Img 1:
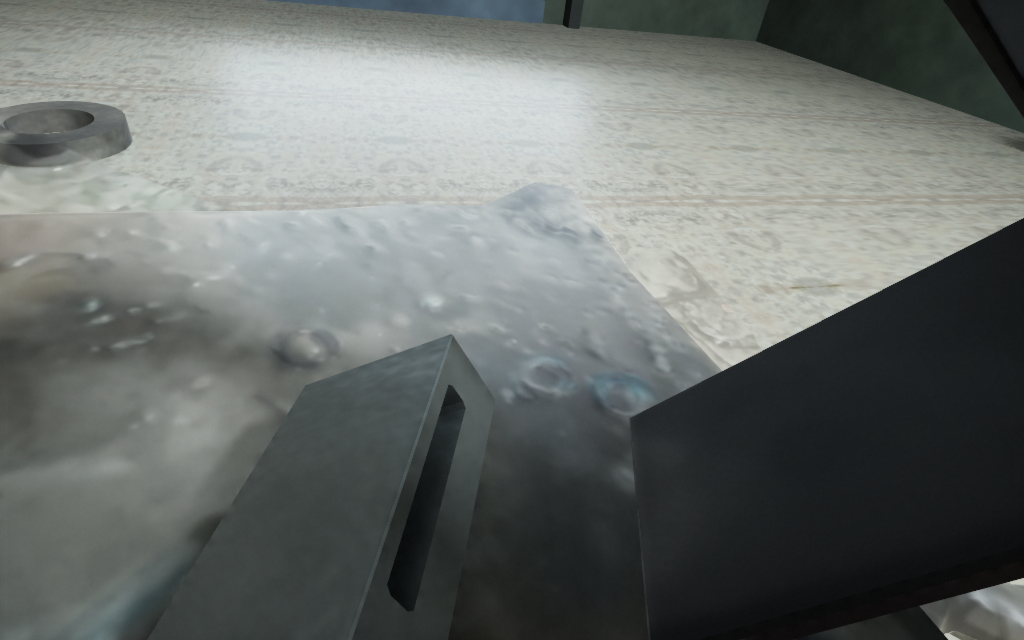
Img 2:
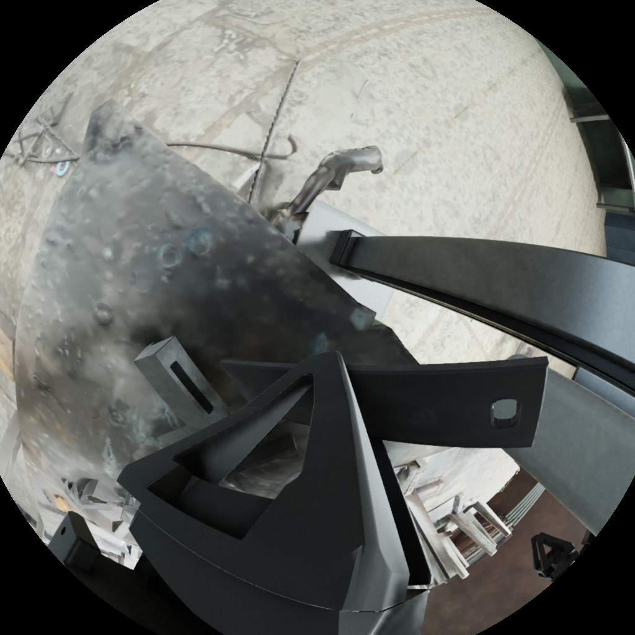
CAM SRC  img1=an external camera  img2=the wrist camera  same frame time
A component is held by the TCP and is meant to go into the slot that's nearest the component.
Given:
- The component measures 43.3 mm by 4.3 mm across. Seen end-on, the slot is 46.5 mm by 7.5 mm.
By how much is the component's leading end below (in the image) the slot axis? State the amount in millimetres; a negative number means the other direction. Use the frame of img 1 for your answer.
+13.9
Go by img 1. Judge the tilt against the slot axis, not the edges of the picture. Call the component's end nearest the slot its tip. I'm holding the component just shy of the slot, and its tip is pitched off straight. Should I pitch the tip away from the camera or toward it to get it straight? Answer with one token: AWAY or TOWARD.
TOWARD
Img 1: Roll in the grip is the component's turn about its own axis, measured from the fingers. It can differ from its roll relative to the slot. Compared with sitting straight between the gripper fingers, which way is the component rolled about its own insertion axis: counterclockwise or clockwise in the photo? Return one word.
clockwise
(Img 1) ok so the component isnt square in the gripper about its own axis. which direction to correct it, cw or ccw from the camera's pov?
ccw
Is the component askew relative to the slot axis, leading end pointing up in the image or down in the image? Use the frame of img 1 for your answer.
down
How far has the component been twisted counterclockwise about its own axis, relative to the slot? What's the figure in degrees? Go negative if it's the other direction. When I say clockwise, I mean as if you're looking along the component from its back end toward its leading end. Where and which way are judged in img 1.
-1
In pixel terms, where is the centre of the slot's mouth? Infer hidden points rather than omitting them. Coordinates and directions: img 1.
[434, 479]
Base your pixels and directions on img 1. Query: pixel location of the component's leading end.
[641, 521]
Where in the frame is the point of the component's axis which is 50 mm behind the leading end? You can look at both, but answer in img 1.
[1003, 374]
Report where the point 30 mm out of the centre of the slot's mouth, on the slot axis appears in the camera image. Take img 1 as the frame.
[585, 441]
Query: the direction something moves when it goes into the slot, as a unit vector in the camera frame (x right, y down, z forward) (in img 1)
[-0.89, 0.31, 0.34]
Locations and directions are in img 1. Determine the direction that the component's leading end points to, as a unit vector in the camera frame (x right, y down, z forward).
[-0.74, 0.50, 0.45]
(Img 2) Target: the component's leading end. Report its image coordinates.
[239, 386]
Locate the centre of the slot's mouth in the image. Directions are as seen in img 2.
[192, 388]
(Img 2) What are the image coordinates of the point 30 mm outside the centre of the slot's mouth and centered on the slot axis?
[217, 386]
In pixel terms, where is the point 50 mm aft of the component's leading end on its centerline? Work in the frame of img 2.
[293, 397]
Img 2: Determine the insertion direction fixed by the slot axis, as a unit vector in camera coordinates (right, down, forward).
[-0.87, 0.25, 0.43]
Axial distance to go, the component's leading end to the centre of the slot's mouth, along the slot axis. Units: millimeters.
35.3 mm
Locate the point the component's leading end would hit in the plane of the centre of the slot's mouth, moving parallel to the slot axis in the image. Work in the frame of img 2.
[208, 389]
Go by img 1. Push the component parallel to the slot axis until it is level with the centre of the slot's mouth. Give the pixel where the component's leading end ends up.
[449, 558]
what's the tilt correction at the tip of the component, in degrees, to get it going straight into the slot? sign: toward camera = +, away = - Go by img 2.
+12°
